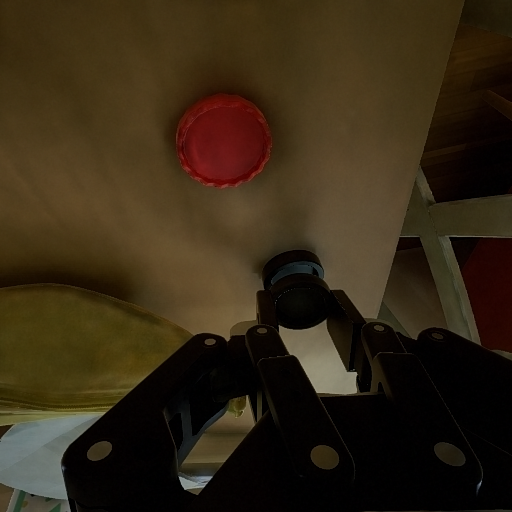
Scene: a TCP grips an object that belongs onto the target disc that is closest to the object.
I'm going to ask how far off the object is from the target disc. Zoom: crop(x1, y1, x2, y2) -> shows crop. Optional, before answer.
crop(260, 250, 380, 370)
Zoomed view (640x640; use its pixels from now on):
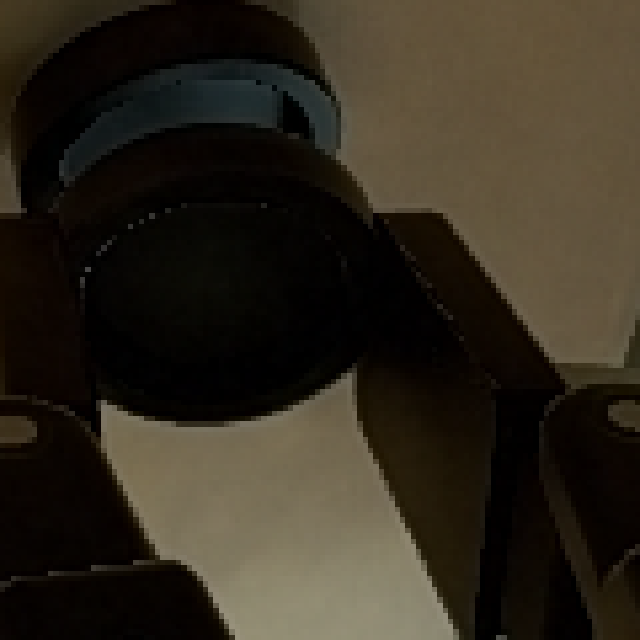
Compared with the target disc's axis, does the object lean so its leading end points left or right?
Right
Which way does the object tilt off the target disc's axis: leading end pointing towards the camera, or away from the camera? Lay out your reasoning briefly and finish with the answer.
If it were straight, the object would be seen about 57° from end-on
It's seen about 43° from end-on
Its back end leans 57 - 43 = 14° towards the camera, so its leading end points away from the camera
=> Away
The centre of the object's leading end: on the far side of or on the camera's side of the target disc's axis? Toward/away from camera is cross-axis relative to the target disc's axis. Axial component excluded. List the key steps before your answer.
Leading end at (206,251), target disc at (182,167)
Gap along the axis ≈ 7.7 mm
Pushed straight on, it lands at (185,187)
Its miss has a component of 19.5 px away from the camera
Scale that way ≈ 6.1 px/mm
Offset = 19.5 / 6.1 = 3.2 mm
=> Far side
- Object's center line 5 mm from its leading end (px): (212,288)
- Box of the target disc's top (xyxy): [20, 55, 343, 266]
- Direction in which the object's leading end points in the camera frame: [-0.01, -0.58, 0.82]
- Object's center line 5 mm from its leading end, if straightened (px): (220,295)
